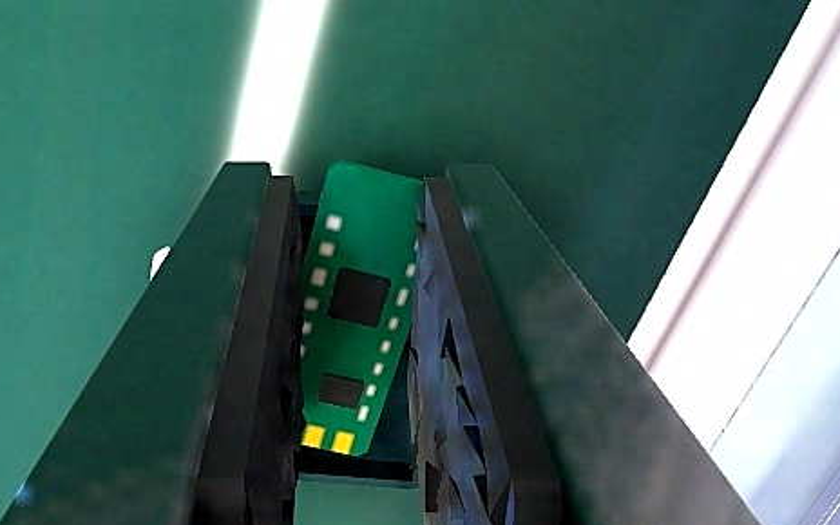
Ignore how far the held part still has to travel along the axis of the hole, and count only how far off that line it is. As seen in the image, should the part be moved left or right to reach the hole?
Right
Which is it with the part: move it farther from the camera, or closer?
Move it farther from the camera, 7.8 mm.
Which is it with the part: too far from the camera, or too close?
Too close to the camera, 7.8 mm.
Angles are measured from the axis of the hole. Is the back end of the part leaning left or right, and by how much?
Right, 7°
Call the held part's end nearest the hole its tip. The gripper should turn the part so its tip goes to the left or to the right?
So the tip goes to the right.
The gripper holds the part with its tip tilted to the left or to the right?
The tip is tilted to the left.
